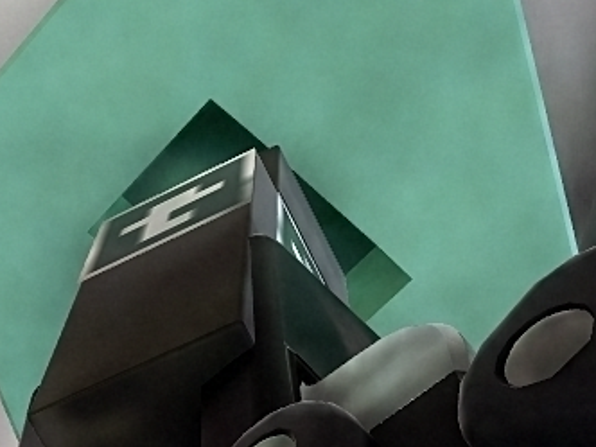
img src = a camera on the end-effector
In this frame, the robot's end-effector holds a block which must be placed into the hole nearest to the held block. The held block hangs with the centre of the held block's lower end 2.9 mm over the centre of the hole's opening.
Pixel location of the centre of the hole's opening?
[248, 255]
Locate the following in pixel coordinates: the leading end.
[243, 244]
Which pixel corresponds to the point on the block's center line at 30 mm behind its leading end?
[234, 339]
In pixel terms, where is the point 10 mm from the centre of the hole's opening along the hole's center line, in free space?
[246, 285]
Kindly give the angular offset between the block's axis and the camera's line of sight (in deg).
19°
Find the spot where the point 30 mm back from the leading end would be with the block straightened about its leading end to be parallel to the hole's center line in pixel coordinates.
[234, 345]
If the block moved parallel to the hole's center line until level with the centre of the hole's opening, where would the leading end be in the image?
[243, 236]
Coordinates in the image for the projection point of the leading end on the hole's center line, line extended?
[247, 263]
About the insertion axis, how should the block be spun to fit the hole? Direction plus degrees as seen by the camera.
CCW 21°
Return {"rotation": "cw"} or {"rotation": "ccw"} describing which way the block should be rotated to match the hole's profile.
{"rotation": "ccw"}
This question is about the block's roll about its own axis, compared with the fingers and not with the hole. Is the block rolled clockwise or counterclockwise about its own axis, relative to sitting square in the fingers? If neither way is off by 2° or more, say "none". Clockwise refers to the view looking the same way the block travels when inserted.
clockwise
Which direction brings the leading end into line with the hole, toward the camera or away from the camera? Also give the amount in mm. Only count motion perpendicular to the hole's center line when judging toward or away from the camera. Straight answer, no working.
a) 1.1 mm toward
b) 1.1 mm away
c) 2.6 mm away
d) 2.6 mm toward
c
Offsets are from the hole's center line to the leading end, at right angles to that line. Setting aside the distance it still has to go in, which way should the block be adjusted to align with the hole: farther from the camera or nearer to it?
Farther
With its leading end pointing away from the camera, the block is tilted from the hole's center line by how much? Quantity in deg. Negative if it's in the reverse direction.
2
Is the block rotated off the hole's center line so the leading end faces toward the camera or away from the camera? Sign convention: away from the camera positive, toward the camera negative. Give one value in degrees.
2
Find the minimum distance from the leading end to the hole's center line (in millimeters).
2.7 mm
